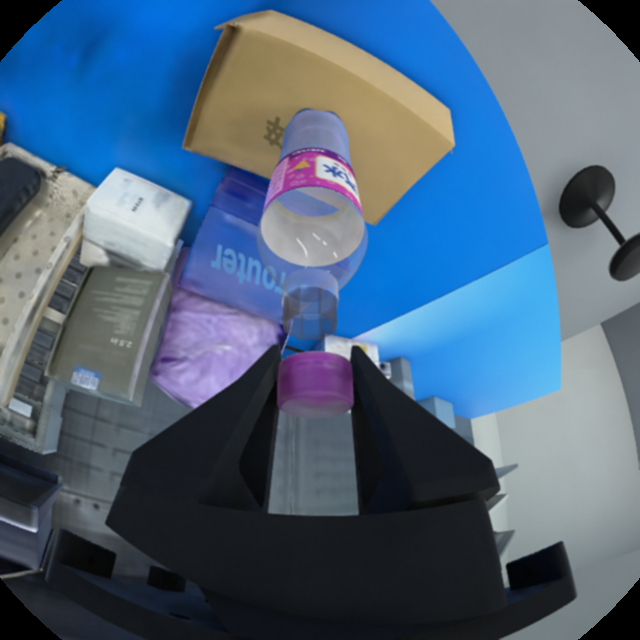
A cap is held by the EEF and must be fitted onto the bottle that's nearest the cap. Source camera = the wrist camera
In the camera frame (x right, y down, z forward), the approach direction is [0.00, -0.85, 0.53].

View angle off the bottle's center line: 60°
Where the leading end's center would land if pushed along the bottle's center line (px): (315, 328)
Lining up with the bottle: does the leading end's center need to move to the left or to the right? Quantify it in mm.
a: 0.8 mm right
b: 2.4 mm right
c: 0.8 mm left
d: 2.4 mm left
d
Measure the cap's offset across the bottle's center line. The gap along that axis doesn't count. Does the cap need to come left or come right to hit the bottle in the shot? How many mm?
Left, 2.4 mm
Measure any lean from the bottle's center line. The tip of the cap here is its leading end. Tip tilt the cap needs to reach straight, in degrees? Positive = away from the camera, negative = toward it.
-4°
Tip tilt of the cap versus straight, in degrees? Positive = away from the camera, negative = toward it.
+4°
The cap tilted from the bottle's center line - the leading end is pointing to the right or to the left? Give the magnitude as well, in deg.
Left, 1°
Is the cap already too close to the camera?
No
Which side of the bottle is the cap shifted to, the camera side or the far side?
The far side, 1.6 mm.
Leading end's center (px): (315, 369)
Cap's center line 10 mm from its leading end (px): (315, 391)
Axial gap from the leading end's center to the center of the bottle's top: 18.9 mm
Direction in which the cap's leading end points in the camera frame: [-0.02, -0.81, 0.59]
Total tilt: 4°
